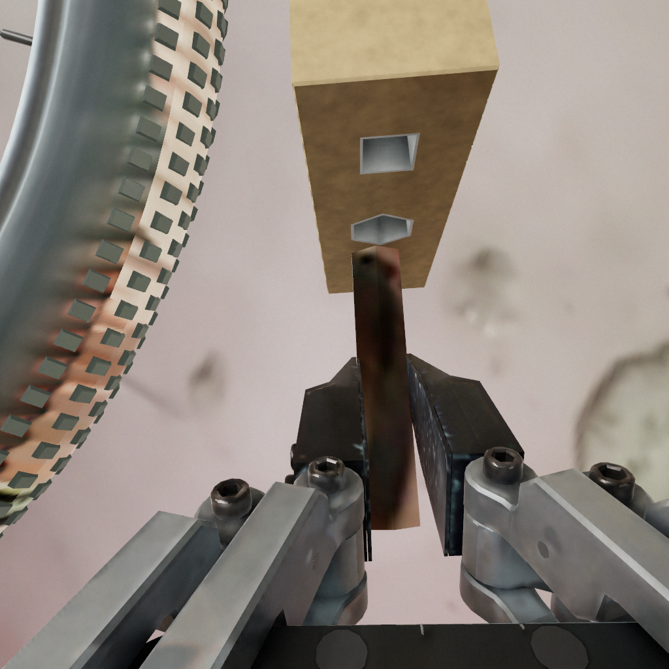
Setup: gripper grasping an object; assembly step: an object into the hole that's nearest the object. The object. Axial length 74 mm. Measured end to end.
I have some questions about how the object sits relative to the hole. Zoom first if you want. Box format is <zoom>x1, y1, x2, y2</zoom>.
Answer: <zoom>220, 170, 470, 420</zoom>
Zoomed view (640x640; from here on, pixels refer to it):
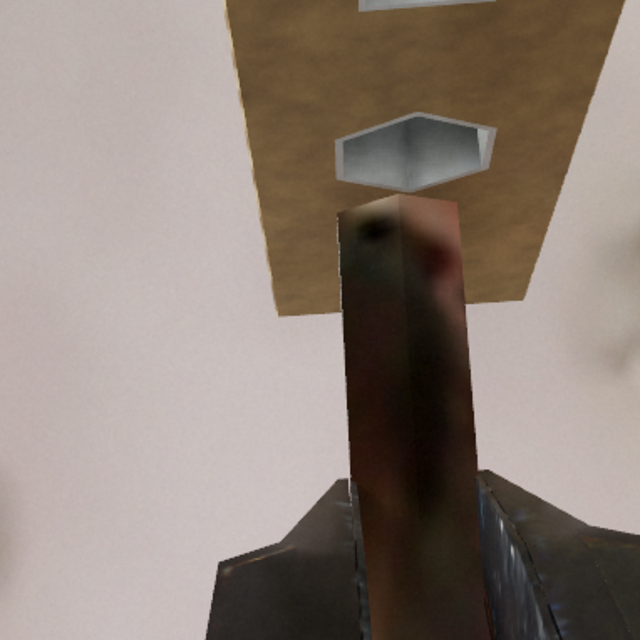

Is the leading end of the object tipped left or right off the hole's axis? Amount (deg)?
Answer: left, 1 degree

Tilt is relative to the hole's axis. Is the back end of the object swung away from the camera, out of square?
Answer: Yes

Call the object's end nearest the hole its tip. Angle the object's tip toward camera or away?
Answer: away

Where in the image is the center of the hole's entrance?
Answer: [413, 154]

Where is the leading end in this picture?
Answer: [395, 220]

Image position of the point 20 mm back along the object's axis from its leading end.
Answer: [412, 387]

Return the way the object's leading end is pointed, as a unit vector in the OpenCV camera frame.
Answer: [-0.07, -0.96, 0.26]

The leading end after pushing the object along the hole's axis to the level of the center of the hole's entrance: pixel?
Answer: [390, 158]
